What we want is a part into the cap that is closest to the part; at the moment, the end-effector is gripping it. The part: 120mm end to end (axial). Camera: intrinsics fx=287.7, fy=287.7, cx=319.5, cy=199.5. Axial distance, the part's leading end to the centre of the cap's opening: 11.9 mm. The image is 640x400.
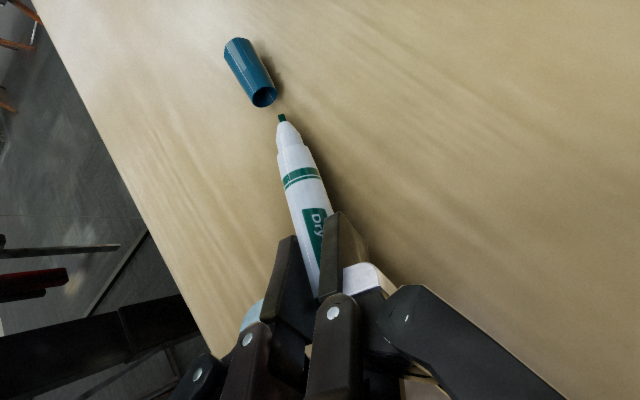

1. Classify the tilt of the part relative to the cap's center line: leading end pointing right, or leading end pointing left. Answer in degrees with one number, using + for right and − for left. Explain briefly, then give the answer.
Leading end at (280, 114)
50 mm back along its center line: (308, 203)
If it were straight, that would be at (327, 196)
The difference has a component of 19.9 px left
At about 2.27 px/mm, that's 19.9 / 2.27 = 8.8 mm
Its tail end leans asin(8.8 / 50) = 10° that way, so its leading end points right
=> +10
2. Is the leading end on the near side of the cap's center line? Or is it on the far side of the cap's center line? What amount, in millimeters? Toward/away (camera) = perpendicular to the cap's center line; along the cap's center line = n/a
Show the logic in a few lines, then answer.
Leading end at (280, 114), cap at (264, 97)
Gap along the axis ≈ 11.9 mm
Pushed straight in, it lands at (270, 98)
Its miss has a component of 3.6 px to the far side
Scale that way ≈ 1.4 px/mm
Offset = 3.6 / 1.4 = 2.6 mm
=> far side, 2.6 mm
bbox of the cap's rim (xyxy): [252, 86, 276, 107]
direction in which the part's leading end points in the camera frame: [-0.30, -0.88, 0.36]
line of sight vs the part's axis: 51 degrees
